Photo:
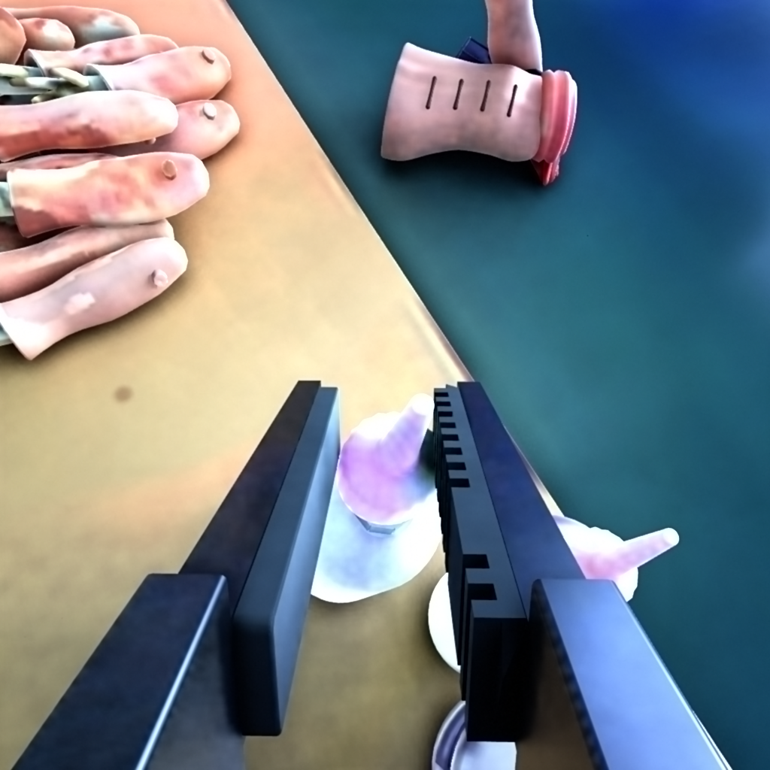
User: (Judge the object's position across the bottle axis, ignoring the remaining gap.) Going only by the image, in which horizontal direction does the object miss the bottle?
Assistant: Leftward

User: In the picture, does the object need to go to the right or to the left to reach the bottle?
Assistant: It needs to go to the right.

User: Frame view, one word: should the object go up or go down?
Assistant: up
